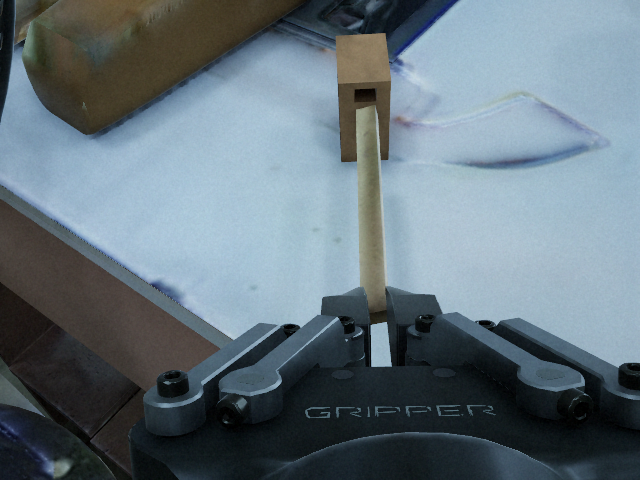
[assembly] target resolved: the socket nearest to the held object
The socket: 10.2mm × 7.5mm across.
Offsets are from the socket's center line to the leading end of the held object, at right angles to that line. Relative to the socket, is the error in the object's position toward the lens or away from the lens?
Toward the lens
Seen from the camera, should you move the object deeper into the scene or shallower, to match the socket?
Deeper
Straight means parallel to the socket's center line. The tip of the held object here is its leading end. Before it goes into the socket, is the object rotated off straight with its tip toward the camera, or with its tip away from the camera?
It's rotated with its tip away from the camera.
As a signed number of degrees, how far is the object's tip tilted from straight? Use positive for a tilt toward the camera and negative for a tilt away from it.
-5.3°
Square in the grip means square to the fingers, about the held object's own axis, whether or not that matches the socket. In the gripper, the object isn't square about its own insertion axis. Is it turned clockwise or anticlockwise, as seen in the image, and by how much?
anticlockwise, 15.0°
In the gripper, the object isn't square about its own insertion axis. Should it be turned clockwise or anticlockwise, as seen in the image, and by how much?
clockwise, 15.0°
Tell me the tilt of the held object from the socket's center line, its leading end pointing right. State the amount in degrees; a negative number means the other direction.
+1.4
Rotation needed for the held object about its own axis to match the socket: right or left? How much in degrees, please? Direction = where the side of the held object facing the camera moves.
Right, 14.5 deg
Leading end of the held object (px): [366, 112]
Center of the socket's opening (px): [365, 95]
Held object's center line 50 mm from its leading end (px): [370, 189]
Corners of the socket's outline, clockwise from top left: [354, 89], [377, 88], [376, 101], [354, 102]
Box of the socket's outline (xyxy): [354, 88, 377, 102]
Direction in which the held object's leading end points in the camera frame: [0.02, -0.72, 0.69]
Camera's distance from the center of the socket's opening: 31.8 cm
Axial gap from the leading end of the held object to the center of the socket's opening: 14.4 mm
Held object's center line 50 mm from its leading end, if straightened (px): [374, 198]
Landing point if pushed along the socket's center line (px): [365, 91]
